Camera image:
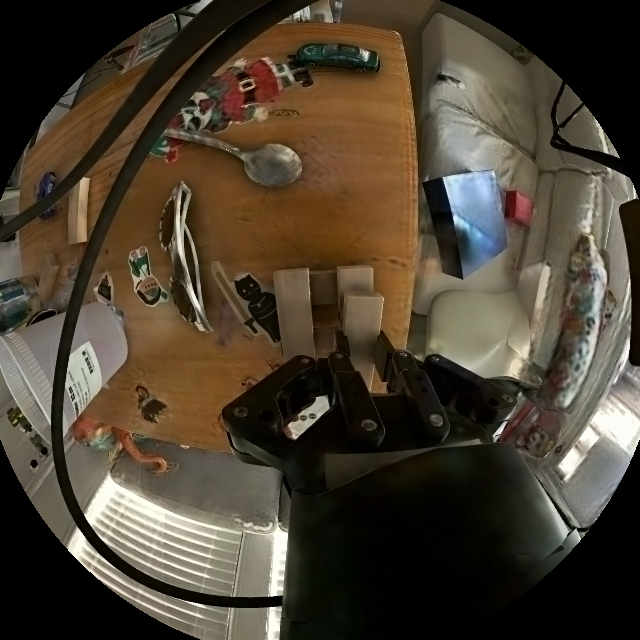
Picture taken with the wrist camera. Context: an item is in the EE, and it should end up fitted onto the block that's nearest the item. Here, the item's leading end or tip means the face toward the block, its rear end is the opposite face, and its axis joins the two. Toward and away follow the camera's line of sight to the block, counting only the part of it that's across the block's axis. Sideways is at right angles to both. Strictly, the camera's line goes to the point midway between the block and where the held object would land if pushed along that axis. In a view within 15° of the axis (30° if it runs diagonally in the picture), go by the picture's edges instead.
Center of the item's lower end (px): [357, 340]
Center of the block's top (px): [356, 319]
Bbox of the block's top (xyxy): [338, 267, 373, 364]
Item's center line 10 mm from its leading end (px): [359, 346]
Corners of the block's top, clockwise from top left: [338, 268], [373, 267], [371, 361], [341, 364]
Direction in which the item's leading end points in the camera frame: [-0.01, -0.36, 0.93]
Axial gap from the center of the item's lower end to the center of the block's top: 3 mm
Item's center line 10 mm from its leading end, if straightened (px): [359, 345]
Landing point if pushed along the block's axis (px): [356, 338]
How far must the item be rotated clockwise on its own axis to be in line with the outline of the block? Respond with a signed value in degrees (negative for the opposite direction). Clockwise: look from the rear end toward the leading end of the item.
-5
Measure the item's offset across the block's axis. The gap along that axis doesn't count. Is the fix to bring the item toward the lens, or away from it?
Toward the lens, 15 mm.
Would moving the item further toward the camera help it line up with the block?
Yes
